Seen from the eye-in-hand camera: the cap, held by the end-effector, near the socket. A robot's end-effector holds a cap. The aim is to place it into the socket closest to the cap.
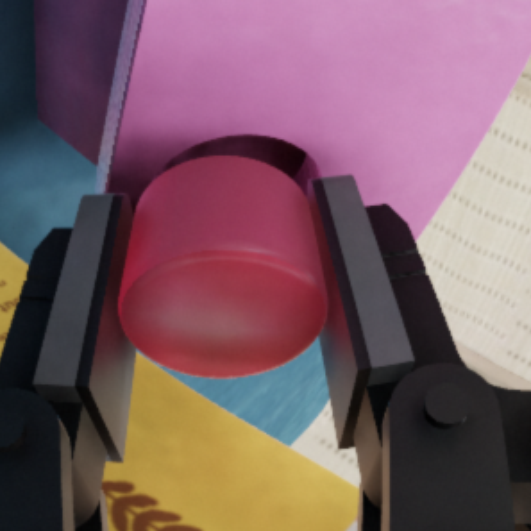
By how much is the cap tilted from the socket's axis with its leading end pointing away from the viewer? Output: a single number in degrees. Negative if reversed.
9
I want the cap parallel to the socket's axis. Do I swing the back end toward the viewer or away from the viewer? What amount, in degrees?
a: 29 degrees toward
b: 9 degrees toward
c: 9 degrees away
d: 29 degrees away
c
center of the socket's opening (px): [236, 202]
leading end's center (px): [222, 229]
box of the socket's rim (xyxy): [146, 134, 324, 257]
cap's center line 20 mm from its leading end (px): [223, 321]
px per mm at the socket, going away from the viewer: 3.9
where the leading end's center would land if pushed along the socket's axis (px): [219, 204]
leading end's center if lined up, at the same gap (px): [240, 227]
